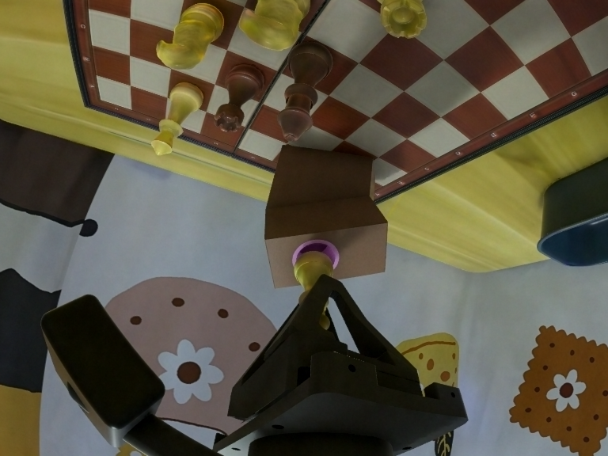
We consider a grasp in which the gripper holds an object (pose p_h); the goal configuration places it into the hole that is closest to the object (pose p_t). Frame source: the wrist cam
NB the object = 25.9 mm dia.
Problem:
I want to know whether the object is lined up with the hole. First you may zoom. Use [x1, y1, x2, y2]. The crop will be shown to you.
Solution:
[270, 220, 370, 320]
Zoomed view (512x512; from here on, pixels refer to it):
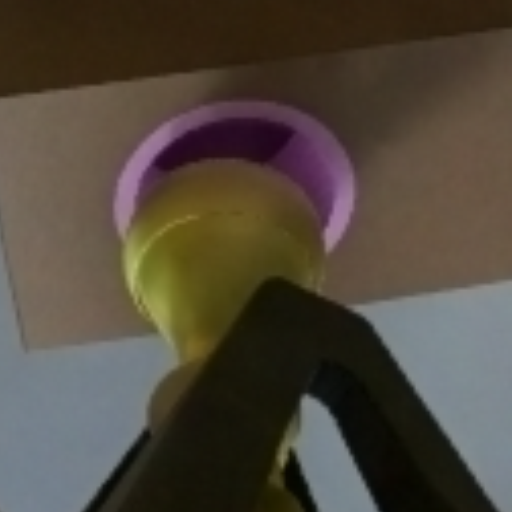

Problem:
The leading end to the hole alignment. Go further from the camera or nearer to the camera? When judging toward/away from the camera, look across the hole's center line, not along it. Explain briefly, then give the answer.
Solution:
Leading end at [224, 233], hole at [235, 203]
Gap along the axis ≈ 2.9 mm
Pushed straight in, it lands at [222, 220]
Its miss has a component of 13.5 px further from the camera
Scale that way ≈ 6.1 px/mm
Offset = 13.5 / 6.1 = 2.2 mm
Answer: Nearer

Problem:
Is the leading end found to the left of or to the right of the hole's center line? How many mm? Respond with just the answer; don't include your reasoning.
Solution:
Left, 2.2 mm

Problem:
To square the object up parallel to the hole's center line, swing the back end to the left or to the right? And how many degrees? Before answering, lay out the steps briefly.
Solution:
Leading end at [224, 233]
10 mm back along its center line: [224, 282]
If it were straight, that would be at [234, 280]
The difference has a component of 10.0 px to the left
At about 8.02 px/mm, that's 10.0 / 8.02 = 1.2 mm
Its back end leans asin(1.2 / 10) = 7° that way, so its leading end points to the right
Answer: Right, 7 degrees
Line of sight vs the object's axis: 38 degrees
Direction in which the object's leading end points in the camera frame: [0.03, -0.51, 0.86]
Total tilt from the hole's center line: 7 degrees
